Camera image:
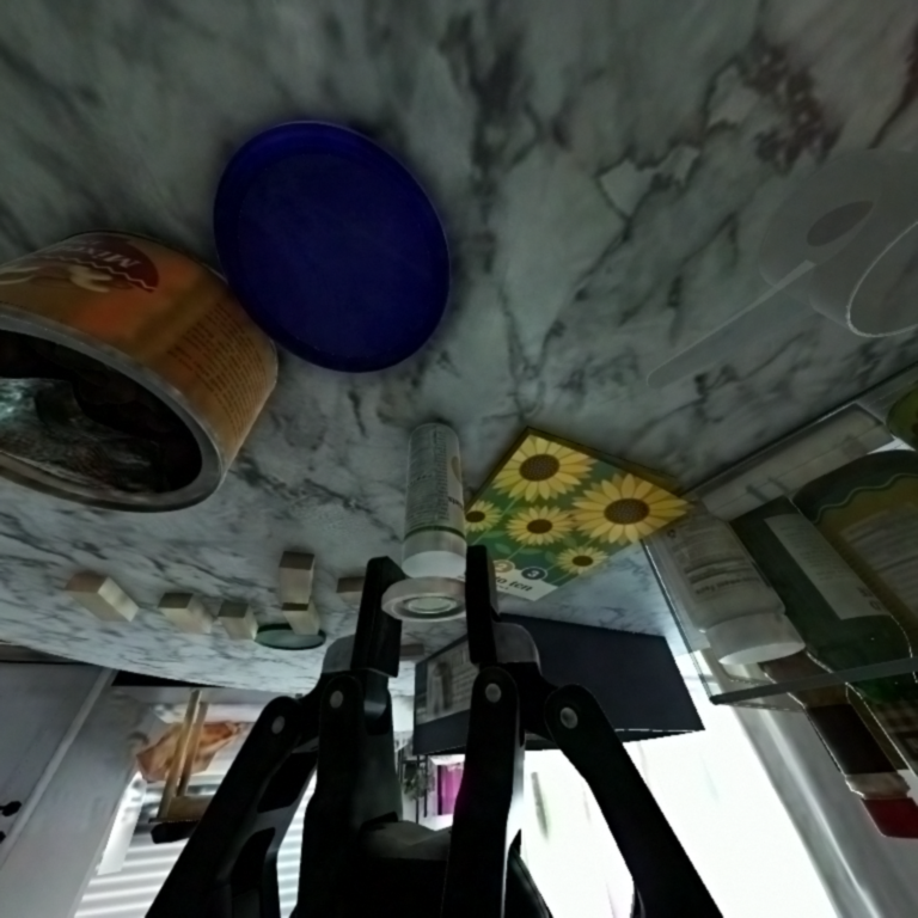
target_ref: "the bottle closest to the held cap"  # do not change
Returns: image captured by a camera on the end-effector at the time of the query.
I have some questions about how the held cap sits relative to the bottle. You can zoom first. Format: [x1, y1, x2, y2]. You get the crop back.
[310, 460, 480, 630]
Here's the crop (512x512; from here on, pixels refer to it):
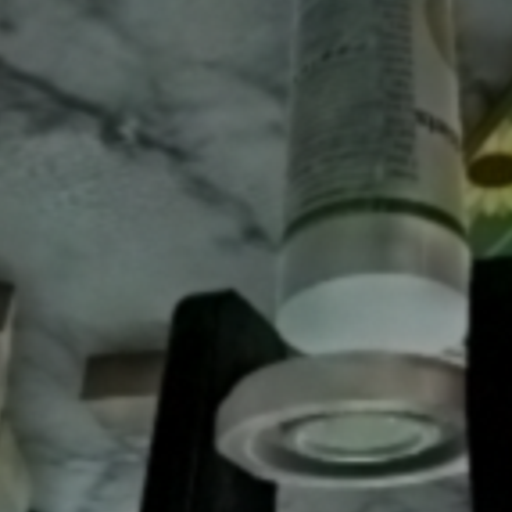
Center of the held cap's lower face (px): [361, 398]
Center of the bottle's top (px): [375, 322]
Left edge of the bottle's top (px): [274, 325]
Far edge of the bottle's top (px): [374, 366]
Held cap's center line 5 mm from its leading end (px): [360, 441]
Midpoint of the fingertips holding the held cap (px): [367, 296]
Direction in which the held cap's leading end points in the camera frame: [-0.04, -0.77, 0.64]
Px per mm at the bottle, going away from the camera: 3.2
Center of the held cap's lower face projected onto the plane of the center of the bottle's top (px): [362, 261]
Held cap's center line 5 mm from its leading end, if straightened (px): [361, 440]
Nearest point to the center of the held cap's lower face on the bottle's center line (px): [375, 452]
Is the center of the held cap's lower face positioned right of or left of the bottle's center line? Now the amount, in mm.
1.8 mm left
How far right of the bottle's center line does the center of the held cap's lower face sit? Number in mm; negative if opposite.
-1.8
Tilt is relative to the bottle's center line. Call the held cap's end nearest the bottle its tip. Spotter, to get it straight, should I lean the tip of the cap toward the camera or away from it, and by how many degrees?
Away from the camera, 4°
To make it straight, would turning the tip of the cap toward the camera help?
No
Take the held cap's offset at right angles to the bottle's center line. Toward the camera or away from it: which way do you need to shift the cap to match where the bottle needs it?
Away
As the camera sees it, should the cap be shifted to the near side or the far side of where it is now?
the far side
